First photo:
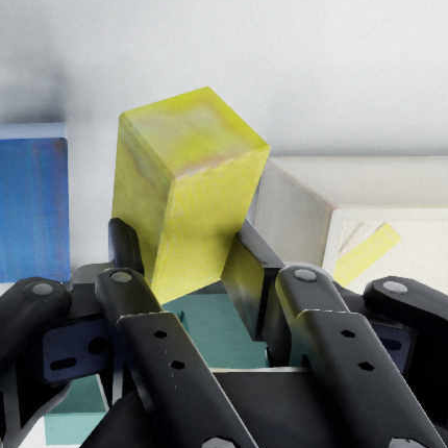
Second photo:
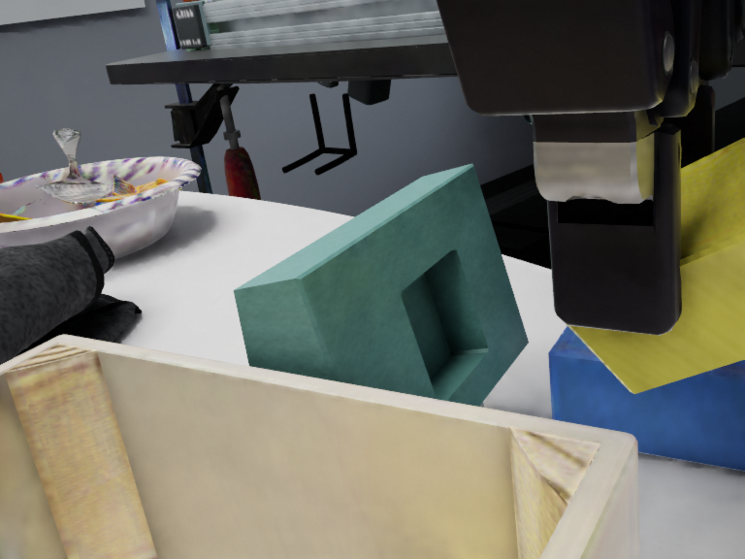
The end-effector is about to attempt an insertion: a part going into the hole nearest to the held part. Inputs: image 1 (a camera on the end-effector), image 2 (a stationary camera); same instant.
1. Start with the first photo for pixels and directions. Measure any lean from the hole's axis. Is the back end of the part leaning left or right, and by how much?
Right, 3.0°

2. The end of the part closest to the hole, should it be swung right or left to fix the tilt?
It should be swung right.

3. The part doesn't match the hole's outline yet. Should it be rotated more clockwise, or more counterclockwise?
It should be rotated more clockwise.

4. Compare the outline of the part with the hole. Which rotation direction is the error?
Counterclockwise

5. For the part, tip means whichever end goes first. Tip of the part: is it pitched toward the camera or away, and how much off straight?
Away, 14.8°

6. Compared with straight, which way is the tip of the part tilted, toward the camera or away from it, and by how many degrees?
Away from the camera, 14.8°

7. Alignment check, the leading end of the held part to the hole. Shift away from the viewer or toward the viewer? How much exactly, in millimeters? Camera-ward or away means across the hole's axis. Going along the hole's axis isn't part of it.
0 mm

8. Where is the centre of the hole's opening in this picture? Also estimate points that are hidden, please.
(150, 340)

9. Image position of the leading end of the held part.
(164, 262)

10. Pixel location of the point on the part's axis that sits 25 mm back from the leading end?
(174, 215)

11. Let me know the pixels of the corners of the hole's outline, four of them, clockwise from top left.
(107, 312), (183, 310), (200, 371), (113, 373)

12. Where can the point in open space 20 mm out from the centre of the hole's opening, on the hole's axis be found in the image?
(154, 301)

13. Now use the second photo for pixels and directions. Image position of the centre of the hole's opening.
(448, 324)

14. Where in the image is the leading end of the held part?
(596, 308)

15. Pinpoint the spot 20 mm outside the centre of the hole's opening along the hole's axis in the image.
(523, 314)

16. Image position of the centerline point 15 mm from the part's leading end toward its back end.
(661, 281)

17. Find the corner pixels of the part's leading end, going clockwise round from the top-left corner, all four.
(564, 223), (633, 302), (631, 398), (553, 315)

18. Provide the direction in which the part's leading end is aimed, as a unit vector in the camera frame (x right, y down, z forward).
[-0.70, 0.38, 0.61]

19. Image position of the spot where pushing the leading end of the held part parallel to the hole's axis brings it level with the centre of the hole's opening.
(444, 327)

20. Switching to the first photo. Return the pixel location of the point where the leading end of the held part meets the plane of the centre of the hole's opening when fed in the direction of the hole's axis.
(156, 339)
